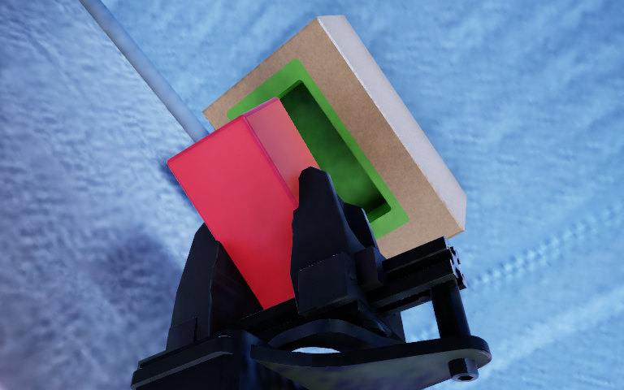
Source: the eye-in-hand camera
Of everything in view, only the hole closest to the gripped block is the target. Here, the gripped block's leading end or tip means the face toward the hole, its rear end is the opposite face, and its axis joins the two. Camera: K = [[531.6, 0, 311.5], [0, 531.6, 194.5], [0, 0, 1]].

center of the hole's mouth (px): (316, 165)
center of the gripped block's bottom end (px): (288, 193)
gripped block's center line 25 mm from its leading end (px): (263, 222)
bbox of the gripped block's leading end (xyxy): [208, 95, 369, 281]
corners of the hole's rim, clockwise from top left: (242, 123), (300, 78), (392, 209), (330, 246)
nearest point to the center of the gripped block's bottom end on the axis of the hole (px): (292, 189)
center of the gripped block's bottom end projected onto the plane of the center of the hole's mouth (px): (313, 169)
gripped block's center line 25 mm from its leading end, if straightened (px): (262, 220)

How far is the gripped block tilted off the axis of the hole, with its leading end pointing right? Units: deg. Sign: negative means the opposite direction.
-1

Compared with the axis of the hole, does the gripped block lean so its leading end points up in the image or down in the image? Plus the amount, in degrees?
up, 1 degree

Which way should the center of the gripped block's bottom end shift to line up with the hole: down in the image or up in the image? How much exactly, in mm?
up, 1.6 mm

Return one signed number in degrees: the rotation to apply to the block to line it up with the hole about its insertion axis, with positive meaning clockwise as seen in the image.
-6

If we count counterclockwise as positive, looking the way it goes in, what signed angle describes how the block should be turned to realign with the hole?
6°

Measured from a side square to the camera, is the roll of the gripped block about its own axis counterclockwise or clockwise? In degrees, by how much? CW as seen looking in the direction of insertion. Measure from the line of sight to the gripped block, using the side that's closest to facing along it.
clockwise, 18 degrees
